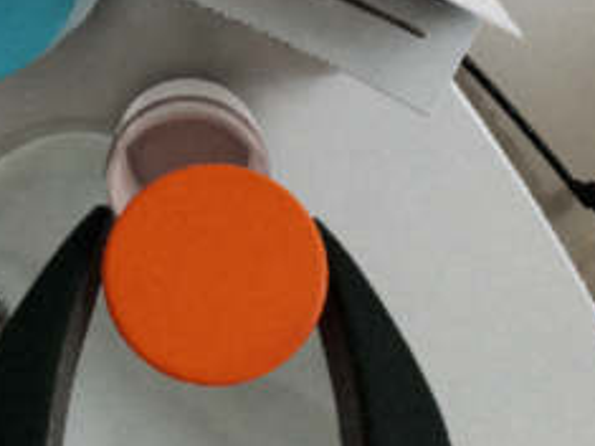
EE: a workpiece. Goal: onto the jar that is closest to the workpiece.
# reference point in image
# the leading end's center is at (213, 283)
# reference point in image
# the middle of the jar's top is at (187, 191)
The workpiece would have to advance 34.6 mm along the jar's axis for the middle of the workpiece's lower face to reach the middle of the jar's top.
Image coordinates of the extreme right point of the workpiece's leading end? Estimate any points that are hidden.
(315, 281)
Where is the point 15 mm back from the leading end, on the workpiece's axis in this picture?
(215, 271)
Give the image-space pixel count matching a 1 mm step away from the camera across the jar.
3.1
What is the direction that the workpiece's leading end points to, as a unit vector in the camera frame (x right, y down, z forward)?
[0.04, 0.21, 0.98]
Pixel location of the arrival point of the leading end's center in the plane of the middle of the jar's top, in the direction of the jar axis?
(210, 233)
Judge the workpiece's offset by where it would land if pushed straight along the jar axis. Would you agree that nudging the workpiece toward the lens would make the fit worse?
No
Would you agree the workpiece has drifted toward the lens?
No
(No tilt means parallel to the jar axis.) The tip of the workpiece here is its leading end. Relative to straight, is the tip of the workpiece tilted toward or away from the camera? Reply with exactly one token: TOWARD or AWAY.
AWAY
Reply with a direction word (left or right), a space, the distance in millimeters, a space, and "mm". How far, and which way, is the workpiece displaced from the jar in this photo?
right 6.6 mm
